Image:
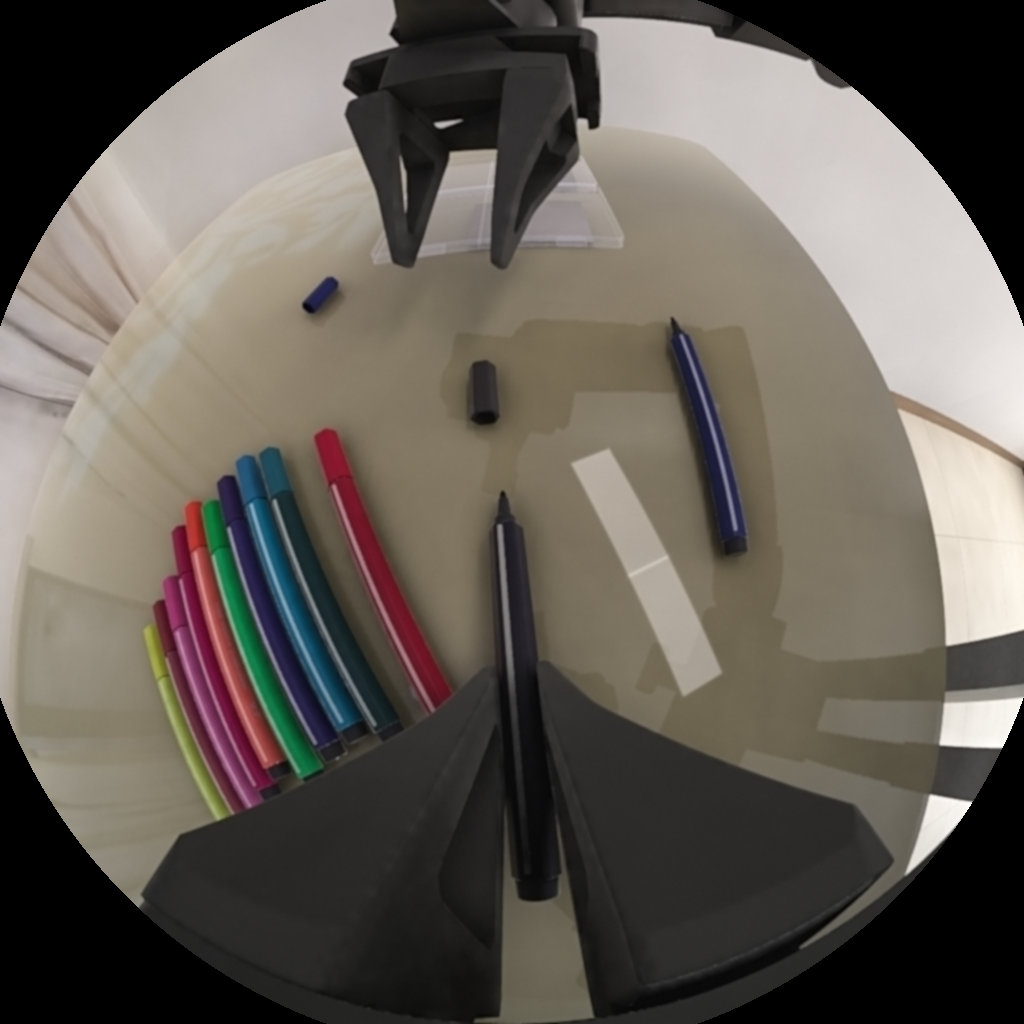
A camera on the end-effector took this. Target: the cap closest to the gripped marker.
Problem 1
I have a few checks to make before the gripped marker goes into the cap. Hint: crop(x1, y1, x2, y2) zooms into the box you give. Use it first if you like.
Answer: crop(390, 350, 650, 610)
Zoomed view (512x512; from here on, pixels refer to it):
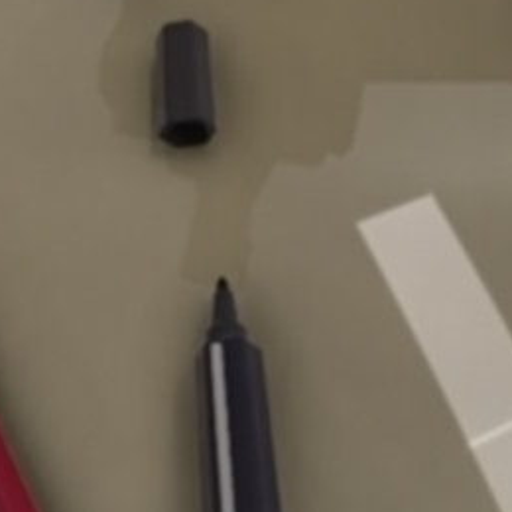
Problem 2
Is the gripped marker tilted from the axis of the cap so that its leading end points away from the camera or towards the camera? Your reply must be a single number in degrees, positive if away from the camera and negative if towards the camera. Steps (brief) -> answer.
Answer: If it were straight, the gripped marker would be seen about 66° from end-on
It's seen about 46° from end-on
Its back end leans 66 - 46 = 20° towards the camera, so its leading end points away from the camera
Final answer: 20
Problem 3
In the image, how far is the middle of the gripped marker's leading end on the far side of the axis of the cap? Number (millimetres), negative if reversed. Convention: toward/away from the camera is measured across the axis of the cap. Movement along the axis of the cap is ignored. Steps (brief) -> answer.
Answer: Leading end at (221, 276), cap at (187, 133)
Gap along the axis ≈ 31.0 mm
Pushed straight in, it lands at (209, 130)
Its miss has a component of 1.5 px towards the camera
Scale that way ≈ 2.97 px/mm
Offset = 1.5 / 2.97 = 0.5 mm
Final answer: -0.5
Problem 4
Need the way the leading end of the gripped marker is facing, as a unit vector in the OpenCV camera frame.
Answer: [-0.08, -0.75, 0.66]
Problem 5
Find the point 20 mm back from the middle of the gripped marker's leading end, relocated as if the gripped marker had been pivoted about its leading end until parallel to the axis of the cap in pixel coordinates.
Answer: (231, 387)
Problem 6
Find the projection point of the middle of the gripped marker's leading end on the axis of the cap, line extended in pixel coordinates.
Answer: (197, 279)
